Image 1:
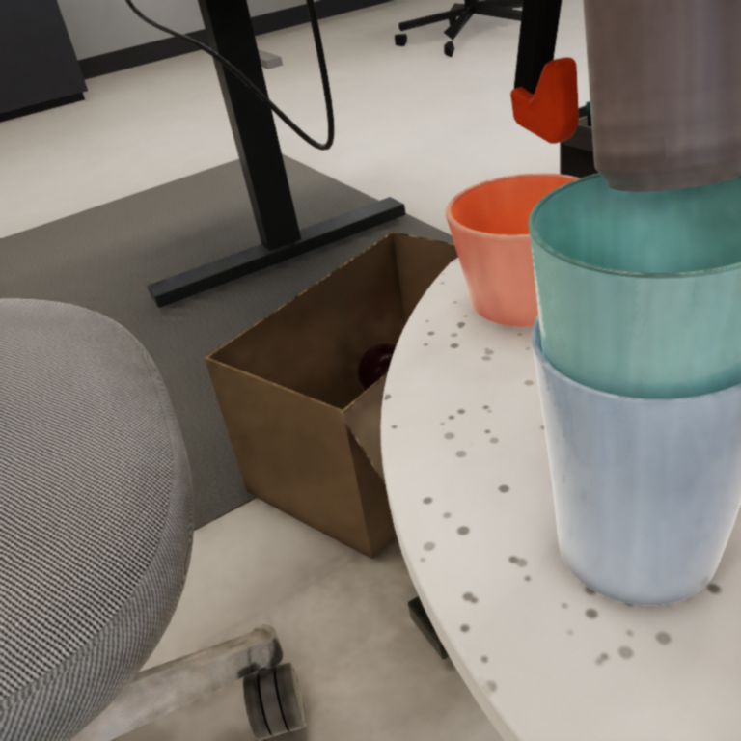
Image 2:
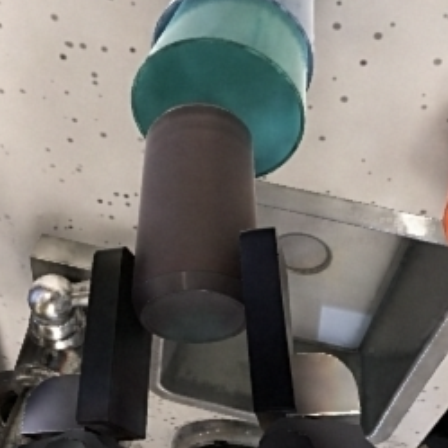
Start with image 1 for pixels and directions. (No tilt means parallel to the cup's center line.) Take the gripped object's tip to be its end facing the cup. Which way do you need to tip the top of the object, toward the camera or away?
toward

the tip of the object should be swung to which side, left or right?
left

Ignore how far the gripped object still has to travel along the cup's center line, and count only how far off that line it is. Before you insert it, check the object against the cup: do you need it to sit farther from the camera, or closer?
Farther

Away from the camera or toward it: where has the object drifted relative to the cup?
Toward it

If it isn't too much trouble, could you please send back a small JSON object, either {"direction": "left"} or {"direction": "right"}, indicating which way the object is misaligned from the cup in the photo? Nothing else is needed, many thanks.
{"direction": "right"}

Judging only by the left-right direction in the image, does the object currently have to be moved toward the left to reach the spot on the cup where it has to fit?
Yes

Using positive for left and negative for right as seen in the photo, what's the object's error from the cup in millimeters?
-3 mm
